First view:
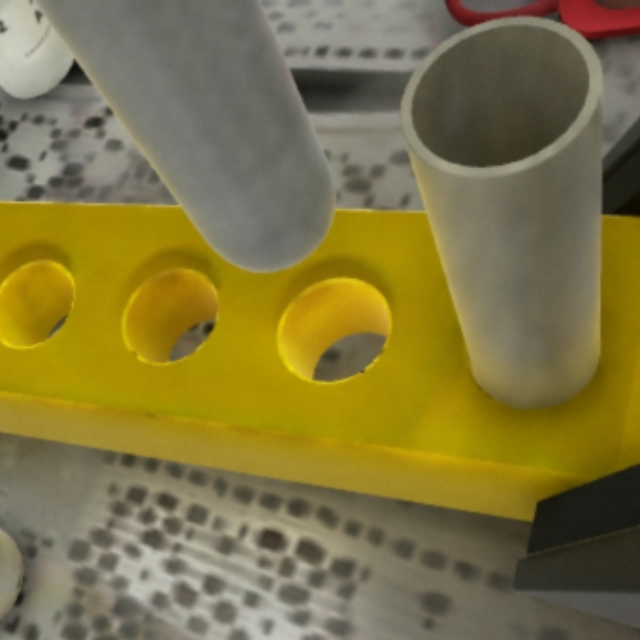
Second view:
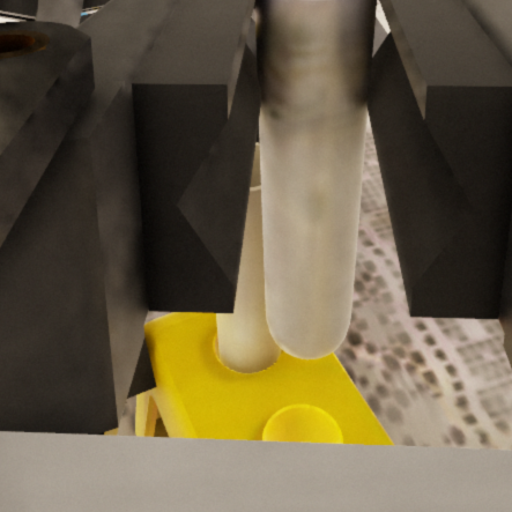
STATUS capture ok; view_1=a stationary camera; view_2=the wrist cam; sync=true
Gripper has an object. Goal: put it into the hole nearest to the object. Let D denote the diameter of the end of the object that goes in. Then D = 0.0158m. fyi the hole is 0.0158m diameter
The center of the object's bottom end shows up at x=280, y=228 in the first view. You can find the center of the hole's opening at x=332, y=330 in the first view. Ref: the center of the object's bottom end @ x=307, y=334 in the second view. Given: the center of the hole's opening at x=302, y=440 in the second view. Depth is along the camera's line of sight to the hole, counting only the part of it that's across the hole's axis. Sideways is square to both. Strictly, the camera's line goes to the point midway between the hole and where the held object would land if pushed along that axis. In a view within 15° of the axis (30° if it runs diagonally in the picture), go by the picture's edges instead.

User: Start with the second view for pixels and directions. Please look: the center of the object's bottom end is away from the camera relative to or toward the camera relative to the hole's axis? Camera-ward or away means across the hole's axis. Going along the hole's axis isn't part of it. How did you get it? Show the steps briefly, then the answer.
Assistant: The second view: bottom at x=307, y=334, hole at x=302, y=440
The first view: bottom at x=280, y=228, hole at x=332, y=330
Let g be the gap along the axis, d the offset away from the second view's camera, and s the offset to the right in the second view
s ≈ 0.1 mm
In the second view it looks 18.2 mm out along the axis: 0.53 g + 0.85 d = 18.2
In the first view it looks 13.3 mm out along the axis: 0.5 g - 0.82 d - 0.29 s = 13.3
Solving: g = 30.5 mm, d = 2.4 mm
Answer: away

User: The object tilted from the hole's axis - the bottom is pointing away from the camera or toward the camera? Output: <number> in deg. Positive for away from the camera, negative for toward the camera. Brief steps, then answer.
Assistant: Bottom at x=307, y=334
50 mm back along its center line: x=312, y=123
If it were straight, that would be at x=317, y=119
The difference has a component of 4.4 px toward the camera
At about 3.75 px/mm, that's 4.4 / 3.75 = 1.2 mm
Its rear end leans asin(1.2 / 50) = 1° that way, so its bottom points away from the camera
Answer: +1

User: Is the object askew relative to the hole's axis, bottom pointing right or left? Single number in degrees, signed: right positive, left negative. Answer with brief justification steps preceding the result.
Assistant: Bottom at x=307, y=334
50 mm back along its center line: x=312, y=123
If it were straight, that would be at x=317, y=119
The difference has a component of 4.2 px left
At about 6.48 px/mm, that's 4.2 / 6.48 = 0.6 mm
Its rear end leans asin(0.6 / 50) = 1° that way, so its bottom points right
Answer: +1

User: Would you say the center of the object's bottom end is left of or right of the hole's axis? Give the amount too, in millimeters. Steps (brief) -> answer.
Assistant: Bottom at x=307, y=334, hole at x=302, y=440
Gap along the axis ≈ 30.5 mm
Pushed straight in, it lands at x=303, y=430
Its miss has a component of 0.5 px right
Scale that way ≈ 4.77 px/mm
Offset = 0.5 / 4.77 = 0.1 mm
Answer: right, 0.1 mm
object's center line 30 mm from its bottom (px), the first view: x=179, y=49
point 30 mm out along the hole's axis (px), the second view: x=306, y=346
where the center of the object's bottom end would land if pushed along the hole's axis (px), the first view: x=343, y=339

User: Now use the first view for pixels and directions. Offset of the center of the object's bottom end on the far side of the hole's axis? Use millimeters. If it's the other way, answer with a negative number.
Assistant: -2.2
